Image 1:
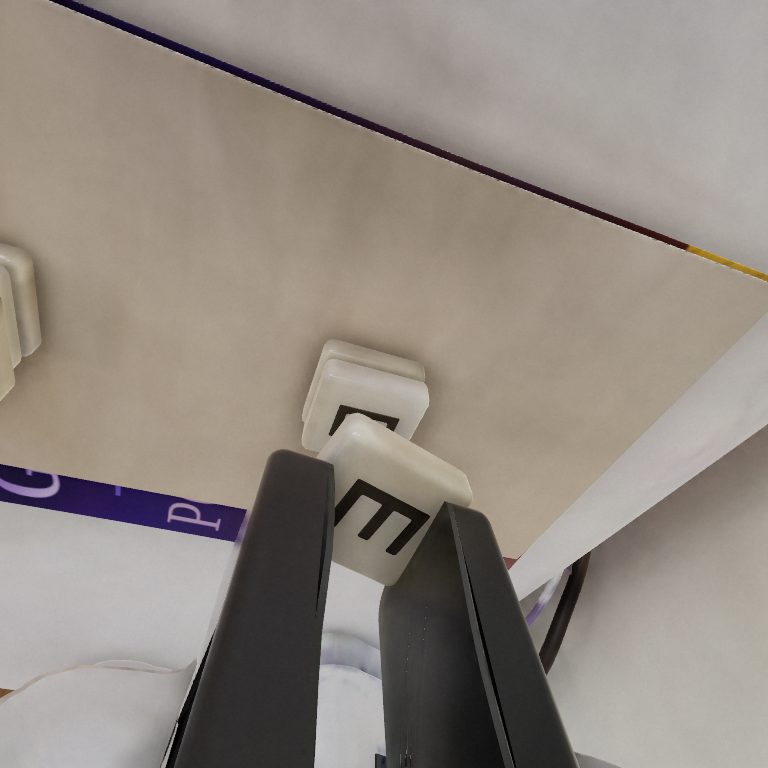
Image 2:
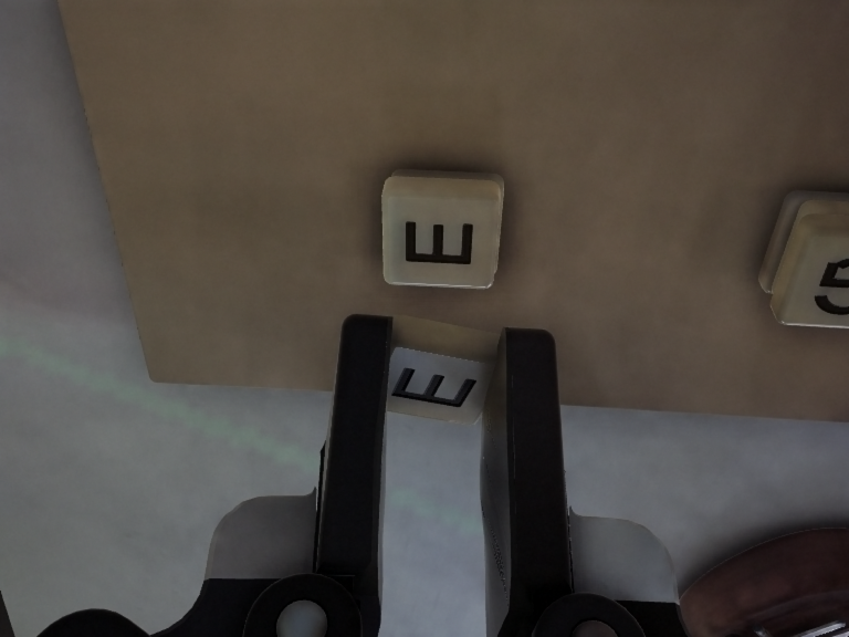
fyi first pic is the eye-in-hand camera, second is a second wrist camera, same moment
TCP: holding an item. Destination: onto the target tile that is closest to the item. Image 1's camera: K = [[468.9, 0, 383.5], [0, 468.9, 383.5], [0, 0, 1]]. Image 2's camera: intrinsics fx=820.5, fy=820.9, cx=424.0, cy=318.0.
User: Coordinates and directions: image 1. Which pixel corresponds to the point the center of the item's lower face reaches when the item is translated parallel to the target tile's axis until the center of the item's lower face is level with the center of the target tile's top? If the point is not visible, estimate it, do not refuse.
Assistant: (372,394)
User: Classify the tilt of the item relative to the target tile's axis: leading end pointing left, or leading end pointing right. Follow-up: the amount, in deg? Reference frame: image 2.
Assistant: 3° left
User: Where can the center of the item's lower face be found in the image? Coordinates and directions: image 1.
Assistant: (372,493)
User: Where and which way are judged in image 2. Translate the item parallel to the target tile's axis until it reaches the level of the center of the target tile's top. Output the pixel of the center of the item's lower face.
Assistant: (442,281)
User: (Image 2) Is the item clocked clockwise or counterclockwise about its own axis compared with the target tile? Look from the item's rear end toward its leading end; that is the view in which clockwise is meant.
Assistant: clockwise
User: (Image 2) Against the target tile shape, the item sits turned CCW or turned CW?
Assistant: CW
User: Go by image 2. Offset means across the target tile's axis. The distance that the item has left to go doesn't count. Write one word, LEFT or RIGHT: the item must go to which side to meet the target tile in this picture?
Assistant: LEFT
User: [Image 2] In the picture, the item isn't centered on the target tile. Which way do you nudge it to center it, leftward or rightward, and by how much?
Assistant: Leftward, 1.2 mm
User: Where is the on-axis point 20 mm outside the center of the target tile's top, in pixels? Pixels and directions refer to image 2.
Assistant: (432,317)
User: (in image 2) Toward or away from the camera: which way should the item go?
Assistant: Toward the camera
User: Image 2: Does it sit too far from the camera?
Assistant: Yes.
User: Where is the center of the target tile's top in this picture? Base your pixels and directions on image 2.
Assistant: (439,243)
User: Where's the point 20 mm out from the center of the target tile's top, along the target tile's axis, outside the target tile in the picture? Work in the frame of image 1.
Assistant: (361,522)
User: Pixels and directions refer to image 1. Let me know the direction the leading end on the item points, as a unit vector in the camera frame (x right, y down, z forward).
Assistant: [-0.06, -0.43, 0.90]
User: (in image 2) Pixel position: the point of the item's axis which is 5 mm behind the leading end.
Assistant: (435,387)
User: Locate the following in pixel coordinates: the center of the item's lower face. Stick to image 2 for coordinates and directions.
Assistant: (436,360)
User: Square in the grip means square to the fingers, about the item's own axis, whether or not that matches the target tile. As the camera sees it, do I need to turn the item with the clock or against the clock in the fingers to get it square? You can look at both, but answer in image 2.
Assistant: against
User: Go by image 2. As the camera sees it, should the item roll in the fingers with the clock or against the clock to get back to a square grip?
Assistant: against the clock
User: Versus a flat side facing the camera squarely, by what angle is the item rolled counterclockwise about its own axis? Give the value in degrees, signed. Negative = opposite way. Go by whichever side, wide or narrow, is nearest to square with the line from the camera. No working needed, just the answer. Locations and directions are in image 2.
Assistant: -16
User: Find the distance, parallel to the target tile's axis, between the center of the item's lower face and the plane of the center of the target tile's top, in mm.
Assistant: 20.7 mm
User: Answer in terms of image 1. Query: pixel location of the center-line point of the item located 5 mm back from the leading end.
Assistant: (374,518)
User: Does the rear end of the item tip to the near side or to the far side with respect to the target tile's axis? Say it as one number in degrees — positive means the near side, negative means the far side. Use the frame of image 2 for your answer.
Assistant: -14
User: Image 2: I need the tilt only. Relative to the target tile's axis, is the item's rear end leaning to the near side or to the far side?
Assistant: far side
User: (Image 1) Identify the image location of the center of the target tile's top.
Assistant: (363,426)
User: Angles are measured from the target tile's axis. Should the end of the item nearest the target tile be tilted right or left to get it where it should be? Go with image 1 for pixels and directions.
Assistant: right
